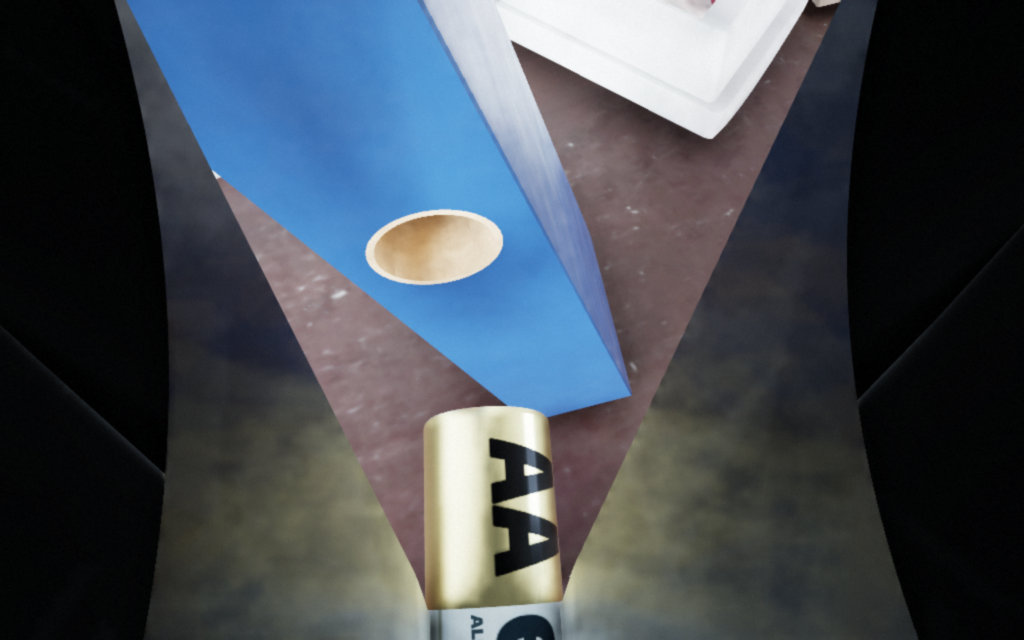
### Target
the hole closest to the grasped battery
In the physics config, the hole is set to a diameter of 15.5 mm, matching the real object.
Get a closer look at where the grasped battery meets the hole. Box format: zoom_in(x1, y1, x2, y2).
zoom_in(130, 50, 720, 640)
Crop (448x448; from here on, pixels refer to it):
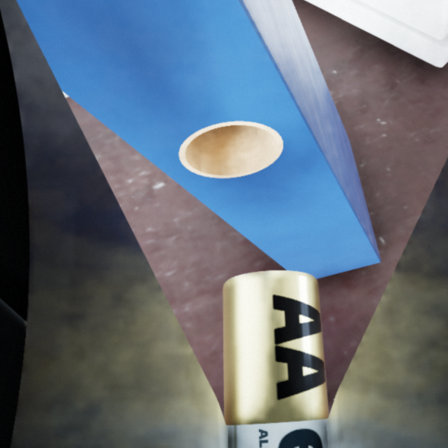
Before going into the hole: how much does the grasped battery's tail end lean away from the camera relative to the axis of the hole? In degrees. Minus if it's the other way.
3
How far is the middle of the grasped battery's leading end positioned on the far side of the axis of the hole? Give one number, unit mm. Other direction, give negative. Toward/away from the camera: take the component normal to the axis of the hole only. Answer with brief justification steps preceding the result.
Leading end at (270, 281), hole at (232, 152)
Gap along the axis ≈ 23.7 mm
Pushed straight in, it lands at (248, 144)
Its miss has a component of 5.0 px closer to the camera
Scale that way ≈ 3.21 px/mm
Offset = 5.0 / 3.21 = 1.6 mm
Answer: -1.6
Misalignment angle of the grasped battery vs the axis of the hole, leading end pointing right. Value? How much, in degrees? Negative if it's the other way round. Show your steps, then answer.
Leading end at (270, 281)
20 mm back along its center line: (277, 431)
If it were straight, that would be at (294, 429)
The difference has a component of 17.0 px left
At about 7.72 px/mm, that's 17.0 / 7.72 = 2.2 mm
Its tail end leans asin(2.2 / 20) = 6° that way, so its leading end points right
Answer: 6
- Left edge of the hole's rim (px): (185, 158)
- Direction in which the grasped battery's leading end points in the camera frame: [-0.06, -0.93, 0.37]
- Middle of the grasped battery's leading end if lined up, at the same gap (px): (251, 287)
